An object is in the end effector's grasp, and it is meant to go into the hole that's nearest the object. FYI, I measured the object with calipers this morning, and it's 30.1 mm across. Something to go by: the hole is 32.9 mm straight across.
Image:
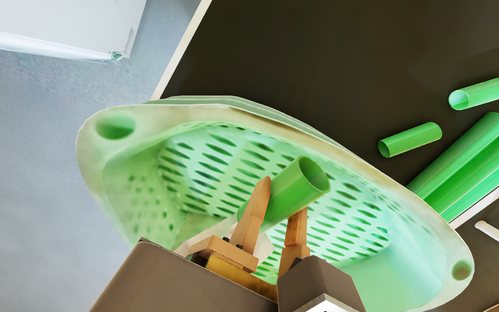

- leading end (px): (251, 219)
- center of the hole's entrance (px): (244, 240)
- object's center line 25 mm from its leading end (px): (268, 206)
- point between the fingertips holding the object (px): (282, 192)
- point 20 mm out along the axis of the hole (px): (257, 232)
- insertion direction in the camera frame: [-0.55, 0.59, 0.59]
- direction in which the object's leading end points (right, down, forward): [-0.55, 0.60, 0.58]
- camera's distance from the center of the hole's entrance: 18.7 cm
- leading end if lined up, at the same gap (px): (253, 234)
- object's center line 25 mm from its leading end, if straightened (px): (268, 207)
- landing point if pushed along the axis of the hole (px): (242, 225)
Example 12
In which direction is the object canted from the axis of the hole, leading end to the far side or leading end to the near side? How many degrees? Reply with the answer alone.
1 deg to the near side
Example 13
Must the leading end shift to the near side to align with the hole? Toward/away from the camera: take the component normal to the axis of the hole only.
yes
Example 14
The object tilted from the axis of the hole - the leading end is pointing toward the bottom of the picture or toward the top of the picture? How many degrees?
1 deg down
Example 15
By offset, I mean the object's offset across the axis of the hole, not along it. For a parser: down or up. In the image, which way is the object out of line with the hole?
up
